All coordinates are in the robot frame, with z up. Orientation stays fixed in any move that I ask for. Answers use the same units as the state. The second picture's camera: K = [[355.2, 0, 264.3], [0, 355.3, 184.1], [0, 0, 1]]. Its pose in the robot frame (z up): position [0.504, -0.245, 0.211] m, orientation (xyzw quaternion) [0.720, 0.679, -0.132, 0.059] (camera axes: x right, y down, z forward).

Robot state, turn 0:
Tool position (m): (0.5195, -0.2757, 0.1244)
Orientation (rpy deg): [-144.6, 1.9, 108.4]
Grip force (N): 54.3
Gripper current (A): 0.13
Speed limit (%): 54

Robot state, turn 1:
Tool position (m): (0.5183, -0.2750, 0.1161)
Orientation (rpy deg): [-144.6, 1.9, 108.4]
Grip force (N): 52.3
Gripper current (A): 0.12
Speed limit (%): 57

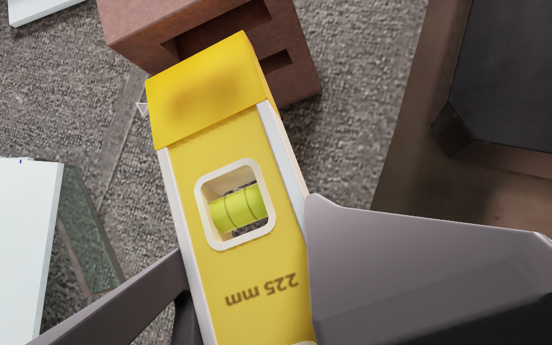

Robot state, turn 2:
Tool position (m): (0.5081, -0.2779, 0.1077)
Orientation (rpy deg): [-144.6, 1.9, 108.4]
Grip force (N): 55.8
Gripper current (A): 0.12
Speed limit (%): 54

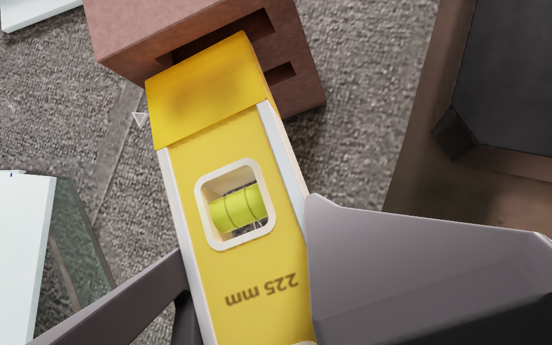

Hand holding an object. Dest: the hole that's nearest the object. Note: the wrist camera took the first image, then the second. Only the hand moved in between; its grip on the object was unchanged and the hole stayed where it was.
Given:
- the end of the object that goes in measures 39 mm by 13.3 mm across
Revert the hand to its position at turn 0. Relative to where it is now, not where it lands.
(0.0114, 0.0022, 0.0167)
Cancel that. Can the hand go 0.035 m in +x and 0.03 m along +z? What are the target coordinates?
(0.5431, -0.2779, 0.1377)
